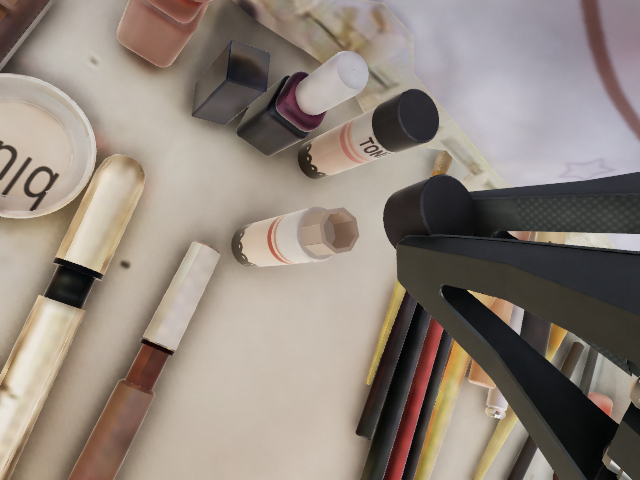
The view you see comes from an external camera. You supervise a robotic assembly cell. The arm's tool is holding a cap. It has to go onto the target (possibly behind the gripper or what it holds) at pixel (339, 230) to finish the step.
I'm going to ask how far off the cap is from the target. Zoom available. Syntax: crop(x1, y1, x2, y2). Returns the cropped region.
crop(270, 90, 510, 330)
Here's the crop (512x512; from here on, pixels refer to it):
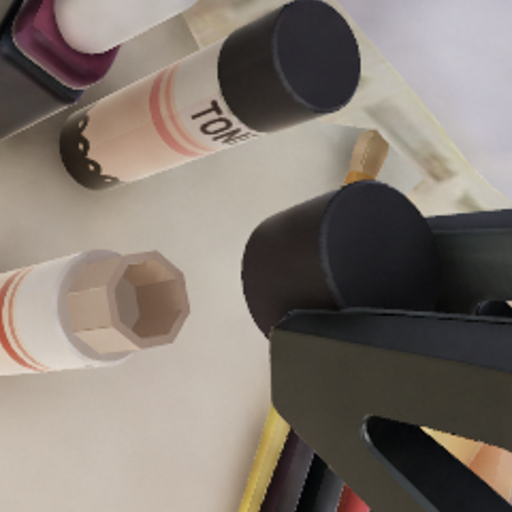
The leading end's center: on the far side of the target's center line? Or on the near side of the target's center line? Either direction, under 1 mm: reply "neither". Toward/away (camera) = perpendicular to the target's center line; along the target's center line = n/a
Far side
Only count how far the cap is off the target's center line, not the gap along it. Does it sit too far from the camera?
Yes.
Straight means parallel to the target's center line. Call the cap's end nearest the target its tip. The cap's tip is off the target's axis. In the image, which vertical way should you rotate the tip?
Up
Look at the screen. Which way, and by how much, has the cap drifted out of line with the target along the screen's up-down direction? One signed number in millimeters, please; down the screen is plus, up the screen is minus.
+1.5 mm
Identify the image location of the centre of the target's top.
[149, 299]
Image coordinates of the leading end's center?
[298, 285]
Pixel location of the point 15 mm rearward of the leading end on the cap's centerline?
[379, 259]
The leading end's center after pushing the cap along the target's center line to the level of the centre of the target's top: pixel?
[179, 304]
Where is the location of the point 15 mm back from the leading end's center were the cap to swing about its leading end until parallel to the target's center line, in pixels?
[381, 272]
